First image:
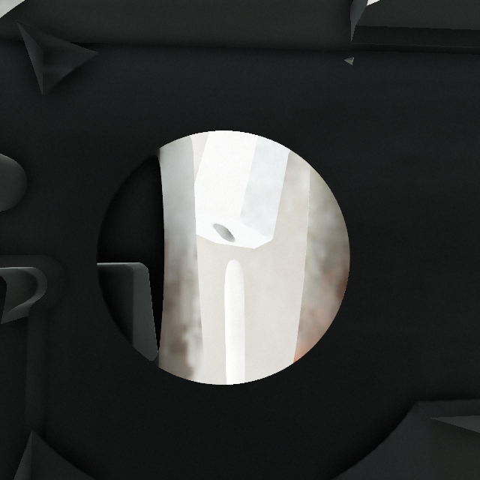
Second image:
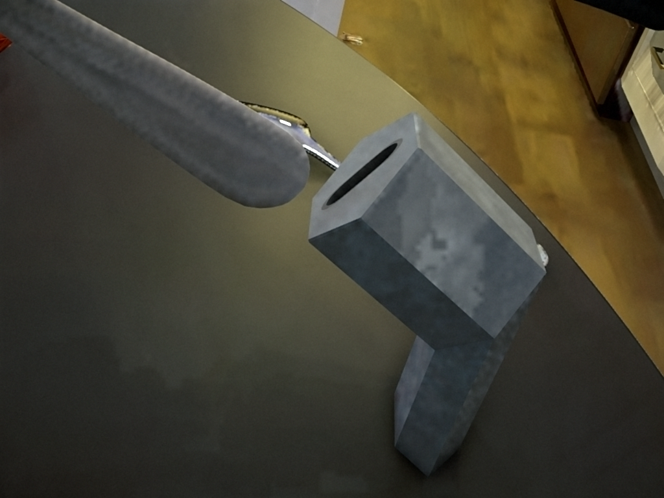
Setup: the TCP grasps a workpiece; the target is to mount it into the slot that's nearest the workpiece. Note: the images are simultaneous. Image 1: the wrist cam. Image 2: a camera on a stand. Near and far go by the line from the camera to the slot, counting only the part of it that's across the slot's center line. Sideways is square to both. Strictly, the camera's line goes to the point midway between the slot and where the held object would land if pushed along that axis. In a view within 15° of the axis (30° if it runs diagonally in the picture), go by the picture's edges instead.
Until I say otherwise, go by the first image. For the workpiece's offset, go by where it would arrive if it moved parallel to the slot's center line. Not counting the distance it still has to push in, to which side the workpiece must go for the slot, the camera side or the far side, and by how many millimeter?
To the camera side, 10.7 mm.
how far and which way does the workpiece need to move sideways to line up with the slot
6.4 mm left
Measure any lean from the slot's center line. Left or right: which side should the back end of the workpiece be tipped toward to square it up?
Left
